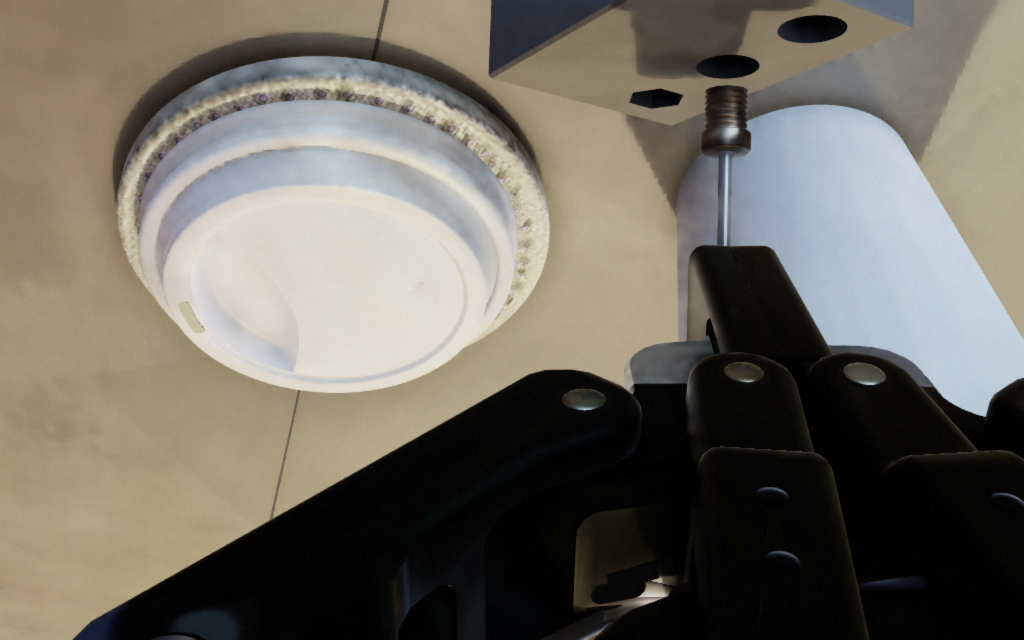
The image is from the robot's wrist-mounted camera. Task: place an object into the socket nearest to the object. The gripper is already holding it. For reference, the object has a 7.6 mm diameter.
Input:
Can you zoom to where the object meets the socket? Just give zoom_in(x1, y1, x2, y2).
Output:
zoom_in(580, 10, 840, 270)
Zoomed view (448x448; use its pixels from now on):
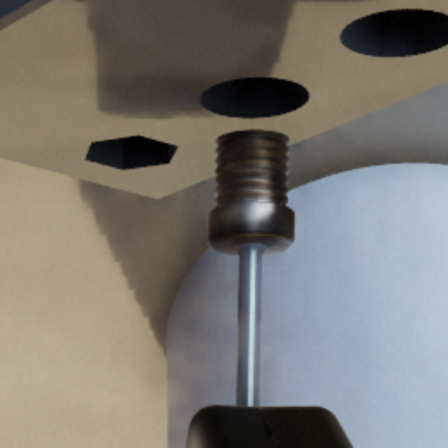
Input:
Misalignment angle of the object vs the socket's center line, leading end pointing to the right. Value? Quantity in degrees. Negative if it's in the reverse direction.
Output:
0.6
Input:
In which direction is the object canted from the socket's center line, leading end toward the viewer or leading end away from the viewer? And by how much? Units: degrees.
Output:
Toward, 3.2 degrees
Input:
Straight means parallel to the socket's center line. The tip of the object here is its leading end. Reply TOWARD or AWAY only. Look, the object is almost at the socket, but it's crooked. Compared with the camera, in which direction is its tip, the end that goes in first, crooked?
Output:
TOWARD
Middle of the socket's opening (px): [254, 98]
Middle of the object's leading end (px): [252, 141]
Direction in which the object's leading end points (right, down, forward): [0.04, -0.99, 0.11]
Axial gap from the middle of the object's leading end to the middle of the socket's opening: 4 mm
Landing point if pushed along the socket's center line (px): [252, 98]
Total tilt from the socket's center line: 3.2 degrees
